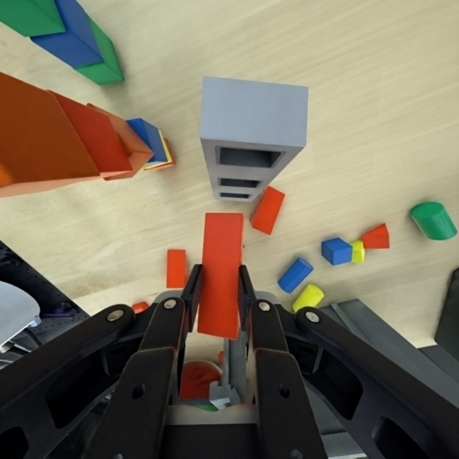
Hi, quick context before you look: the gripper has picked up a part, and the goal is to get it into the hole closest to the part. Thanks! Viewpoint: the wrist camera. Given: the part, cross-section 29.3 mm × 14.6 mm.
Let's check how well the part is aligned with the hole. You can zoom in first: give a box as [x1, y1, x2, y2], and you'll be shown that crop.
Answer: [60, 170, 330, 440]
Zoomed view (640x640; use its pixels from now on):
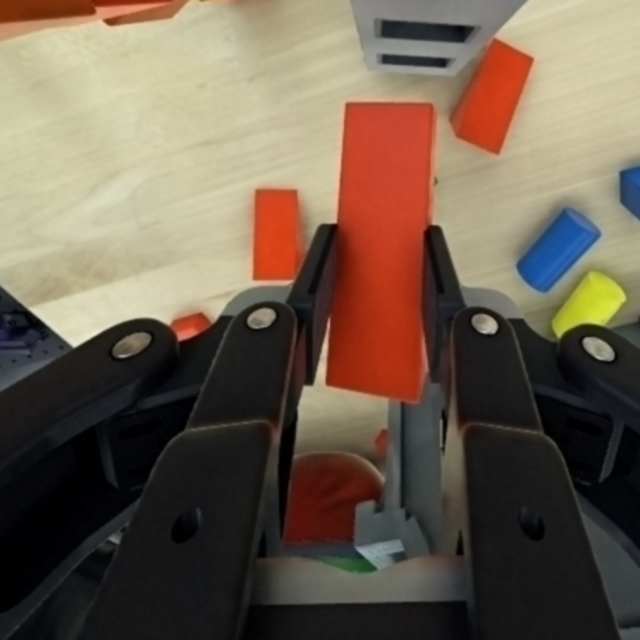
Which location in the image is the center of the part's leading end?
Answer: (392, 106)
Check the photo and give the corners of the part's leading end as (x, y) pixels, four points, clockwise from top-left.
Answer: (344, 101), (432, 102), (437, 111), (359, 110)
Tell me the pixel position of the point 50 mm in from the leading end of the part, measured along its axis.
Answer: (384, 256)
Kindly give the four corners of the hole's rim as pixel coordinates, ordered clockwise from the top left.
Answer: (380, 20), (475, 26), (463, 42), (380, 37)
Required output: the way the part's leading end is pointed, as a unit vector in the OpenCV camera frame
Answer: [0.05, -0.99, 0.10]
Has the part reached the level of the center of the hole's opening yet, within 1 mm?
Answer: No
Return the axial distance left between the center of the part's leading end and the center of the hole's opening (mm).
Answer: 27.2 mm
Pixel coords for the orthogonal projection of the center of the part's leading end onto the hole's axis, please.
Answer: (421, 109)
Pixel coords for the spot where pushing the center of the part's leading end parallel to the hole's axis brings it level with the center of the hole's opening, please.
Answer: (396, 27)
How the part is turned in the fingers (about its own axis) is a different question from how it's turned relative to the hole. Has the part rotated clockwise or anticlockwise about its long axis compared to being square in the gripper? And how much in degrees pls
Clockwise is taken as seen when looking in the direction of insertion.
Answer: Anticlockwise, 15 degrees
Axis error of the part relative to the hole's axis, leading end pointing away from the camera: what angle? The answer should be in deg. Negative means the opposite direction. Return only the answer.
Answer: 4
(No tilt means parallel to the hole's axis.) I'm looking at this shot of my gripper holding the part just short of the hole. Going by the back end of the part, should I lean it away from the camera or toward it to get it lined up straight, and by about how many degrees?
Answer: Away from the camera, 4°
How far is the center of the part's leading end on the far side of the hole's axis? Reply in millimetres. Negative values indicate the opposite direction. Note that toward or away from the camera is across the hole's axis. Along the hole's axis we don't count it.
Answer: -3.2
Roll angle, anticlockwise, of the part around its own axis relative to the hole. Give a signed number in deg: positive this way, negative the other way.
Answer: 15
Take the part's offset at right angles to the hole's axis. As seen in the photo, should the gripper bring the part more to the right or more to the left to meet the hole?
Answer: It should bring it more to the right.
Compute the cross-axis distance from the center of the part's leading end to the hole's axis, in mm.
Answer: 10.6 mm
